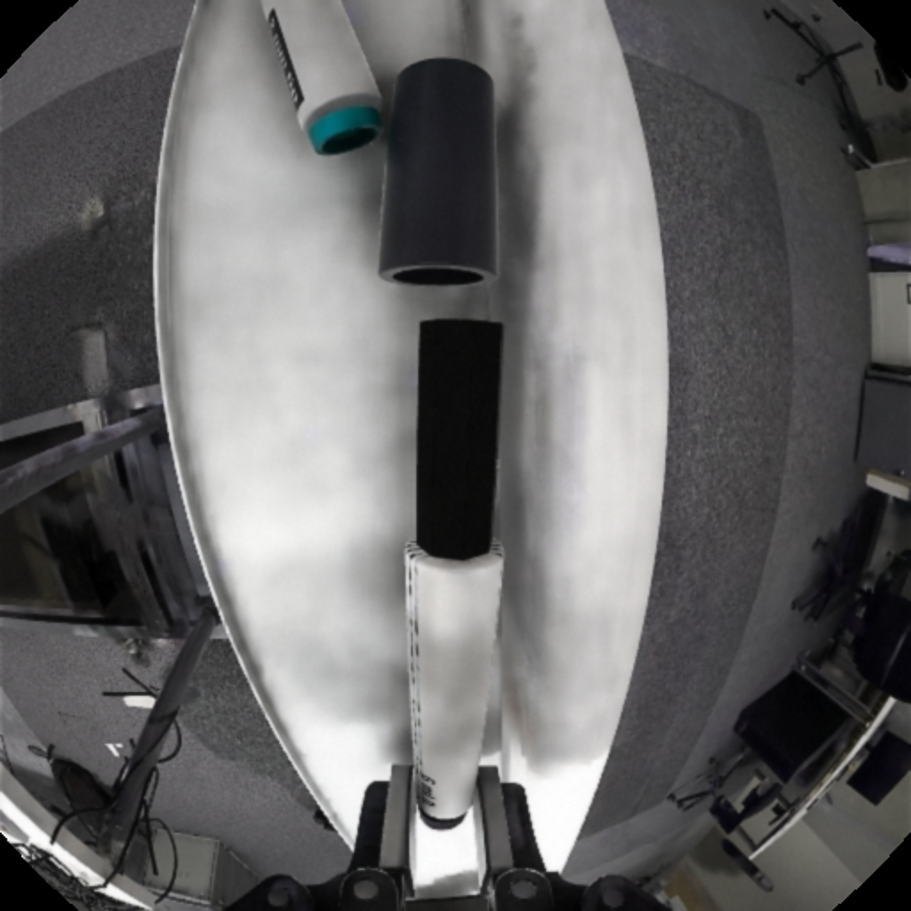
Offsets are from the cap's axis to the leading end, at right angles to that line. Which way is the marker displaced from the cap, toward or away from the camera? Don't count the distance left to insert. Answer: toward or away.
toward
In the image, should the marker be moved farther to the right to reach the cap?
No
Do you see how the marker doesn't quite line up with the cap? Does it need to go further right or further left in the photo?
It needs to go further left.
